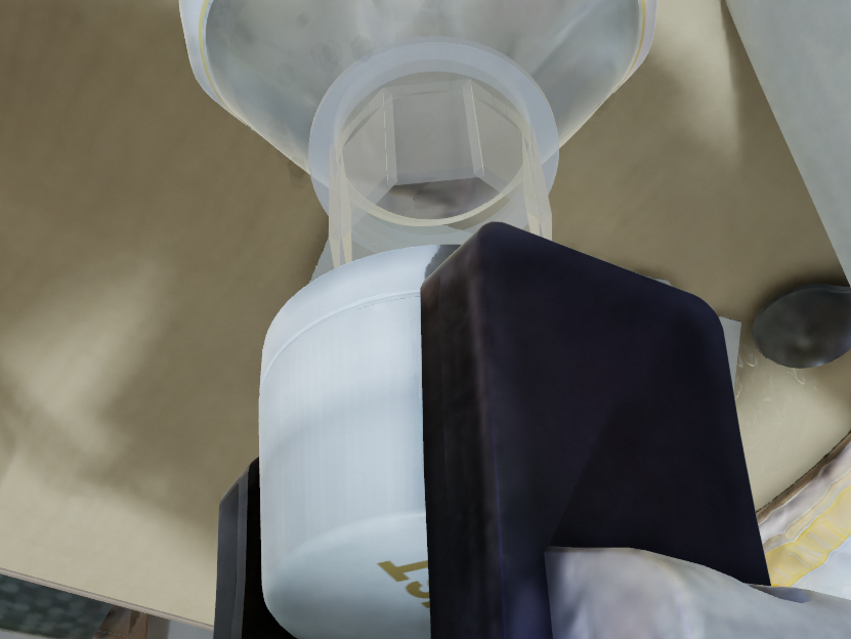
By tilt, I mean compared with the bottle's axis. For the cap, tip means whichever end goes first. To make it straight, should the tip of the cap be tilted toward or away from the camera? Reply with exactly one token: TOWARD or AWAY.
AWAY
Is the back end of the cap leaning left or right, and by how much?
Left, 2°
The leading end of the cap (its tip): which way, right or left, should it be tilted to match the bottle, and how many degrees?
Left, 2°
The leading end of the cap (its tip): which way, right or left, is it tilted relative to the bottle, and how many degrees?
Right, 2°
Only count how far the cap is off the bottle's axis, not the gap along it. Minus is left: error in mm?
-1.0 mm
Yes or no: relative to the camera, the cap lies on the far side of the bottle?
No
